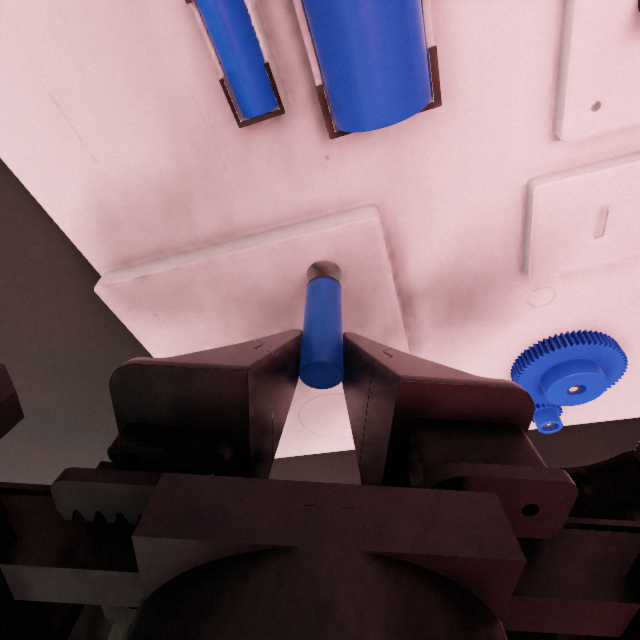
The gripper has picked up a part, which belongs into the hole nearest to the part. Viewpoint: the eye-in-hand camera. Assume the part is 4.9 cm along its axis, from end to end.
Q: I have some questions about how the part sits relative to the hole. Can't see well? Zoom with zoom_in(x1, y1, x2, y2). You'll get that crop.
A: zoom_in(190, 200, 420, 430)
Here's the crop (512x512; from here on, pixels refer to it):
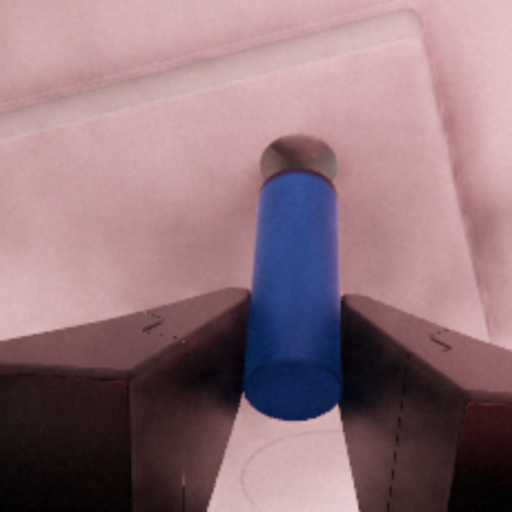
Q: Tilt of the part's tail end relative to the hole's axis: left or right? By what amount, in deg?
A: Right, 1°
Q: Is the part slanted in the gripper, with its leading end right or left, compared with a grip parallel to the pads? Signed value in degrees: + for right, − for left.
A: -1
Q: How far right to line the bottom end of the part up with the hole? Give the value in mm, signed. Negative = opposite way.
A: 0
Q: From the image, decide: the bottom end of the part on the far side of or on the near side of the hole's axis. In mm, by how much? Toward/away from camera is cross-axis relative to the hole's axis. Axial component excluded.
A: Near side, 5 mm
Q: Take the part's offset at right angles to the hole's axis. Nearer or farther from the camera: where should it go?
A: farther
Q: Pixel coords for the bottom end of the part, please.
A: [298, 198]
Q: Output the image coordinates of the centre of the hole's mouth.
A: [298, 167]
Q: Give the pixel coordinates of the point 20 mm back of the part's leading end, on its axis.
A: [296, 266]
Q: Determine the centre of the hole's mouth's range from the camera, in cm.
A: 19.4 cm
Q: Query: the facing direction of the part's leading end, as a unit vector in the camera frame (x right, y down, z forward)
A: [0.02, -0.69, 0.73]
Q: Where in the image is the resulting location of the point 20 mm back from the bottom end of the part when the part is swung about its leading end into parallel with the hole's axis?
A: [294, 267]
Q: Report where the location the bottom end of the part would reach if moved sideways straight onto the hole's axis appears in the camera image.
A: [296, 216]
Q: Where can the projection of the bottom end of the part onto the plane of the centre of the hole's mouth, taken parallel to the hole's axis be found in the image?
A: [300, 149]
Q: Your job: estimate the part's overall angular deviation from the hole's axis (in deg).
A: 1°
